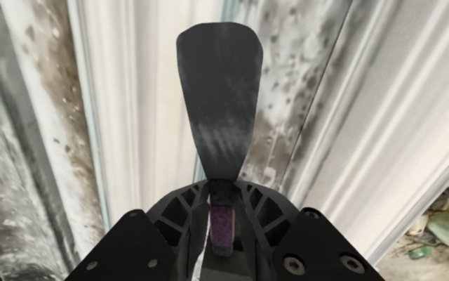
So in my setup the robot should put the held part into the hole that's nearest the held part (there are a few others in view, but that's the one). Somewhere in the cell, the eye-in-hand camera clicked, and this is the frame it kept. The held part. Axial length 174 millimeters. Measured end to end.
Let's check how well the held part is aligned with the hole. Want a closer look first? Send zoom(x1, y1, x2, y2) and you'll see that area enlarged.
zoom(160, 181, 260, 281)
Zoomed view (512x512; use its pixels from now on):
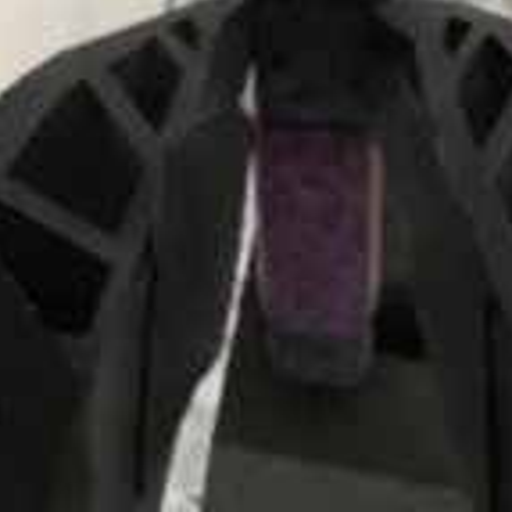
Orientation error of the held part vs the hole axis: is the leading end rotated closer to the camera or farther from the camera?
farther
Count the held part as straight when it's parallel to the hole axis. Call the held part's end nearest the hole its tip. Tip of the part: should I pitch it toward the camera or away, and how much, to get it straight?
Toward, 3.4°
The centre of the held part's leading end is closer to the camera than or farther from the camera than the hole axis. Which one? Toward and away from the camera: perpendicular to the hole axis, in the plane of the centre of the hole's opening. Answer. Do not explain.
closer
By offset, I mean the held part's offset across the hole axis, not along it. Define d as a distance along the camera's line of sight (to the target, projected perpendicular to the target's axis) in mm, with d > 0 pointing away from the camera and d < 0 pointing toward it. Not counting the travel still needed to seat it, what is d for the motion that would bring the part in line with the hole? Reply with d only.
15.6
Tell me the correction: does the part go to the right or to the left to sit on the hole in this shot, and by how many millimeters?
To the right, 14.1 millimeters
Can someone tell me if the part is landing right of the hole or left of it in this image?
It's landing left of it.
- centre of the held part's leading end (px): (321, 358)
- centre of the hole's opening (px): (409, 320)
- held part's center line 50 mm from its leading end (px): (317, 153)
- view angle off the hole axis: 36.3°
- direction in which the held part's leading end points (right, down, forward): [0.01, 0.92, 0.39]
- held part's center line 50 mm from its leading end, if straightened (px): (368, 153)
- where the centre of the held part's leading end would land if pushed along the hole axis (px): (318, 369)
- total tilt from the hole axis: 9.2°
